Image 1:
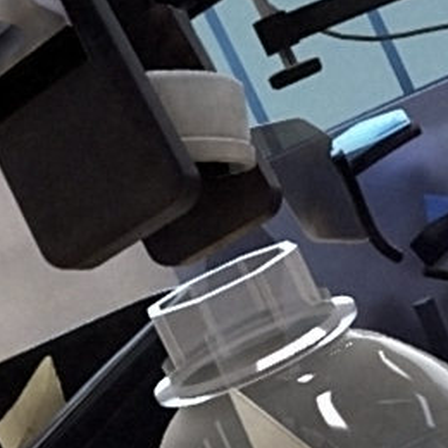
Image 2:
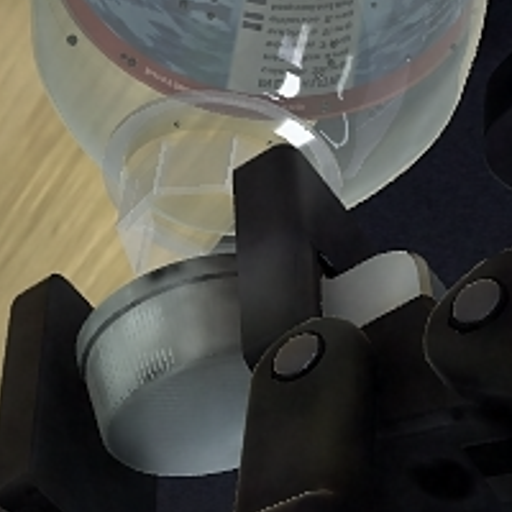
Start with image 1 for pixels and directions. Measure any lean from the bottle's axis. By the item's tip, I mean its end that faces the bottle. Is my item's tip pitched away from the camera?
No.

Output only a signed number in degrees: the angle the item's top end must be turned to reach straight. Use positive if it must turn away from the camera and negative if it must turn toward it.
-8

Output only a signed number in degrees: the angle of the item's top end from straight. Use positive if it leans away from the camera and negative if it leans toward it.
8

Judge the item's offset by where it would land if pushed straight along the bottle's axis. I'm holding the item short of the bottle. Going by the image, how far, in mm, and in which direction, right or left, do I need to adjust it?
2 mm, right

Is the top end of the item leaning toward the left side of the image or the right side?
Right side

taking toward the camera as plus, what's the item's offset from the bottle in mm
-5 mm

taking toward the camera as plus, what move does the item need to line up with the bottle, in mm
+5 mm
